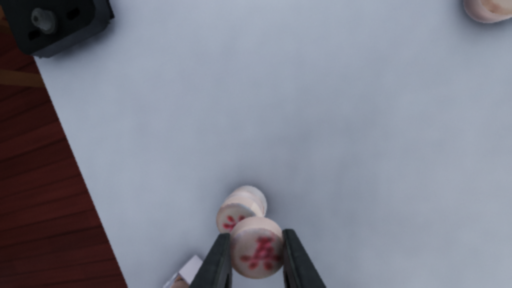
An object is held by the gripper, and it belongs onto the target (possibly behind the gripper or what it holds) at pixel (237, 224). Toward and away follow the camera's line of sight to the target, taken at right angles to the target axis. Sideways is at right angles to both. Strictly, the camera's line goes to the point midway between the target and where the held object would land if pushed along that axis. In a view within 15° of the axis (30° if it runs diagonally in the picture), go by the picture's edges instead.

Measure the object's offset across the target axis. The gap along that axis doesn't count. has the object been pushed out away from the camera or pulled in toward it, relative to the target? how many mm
pulled in toward the camera, 7.4 mm
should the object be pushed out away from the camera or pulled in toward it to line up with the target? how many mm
pushed out away from the camera, 7.4 mm
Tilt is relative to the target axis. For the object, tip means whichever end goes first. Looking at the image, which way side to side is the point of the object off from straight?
Left
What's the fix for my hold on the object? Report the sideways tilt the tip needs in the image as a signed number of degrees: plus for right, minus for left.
11°
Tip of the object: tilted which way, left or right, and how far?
11° to the left
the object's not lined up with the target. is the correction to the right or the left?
to the left
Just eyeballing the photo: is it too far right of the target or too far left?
It's too far right.
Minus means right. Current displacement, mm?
-12.4 mm
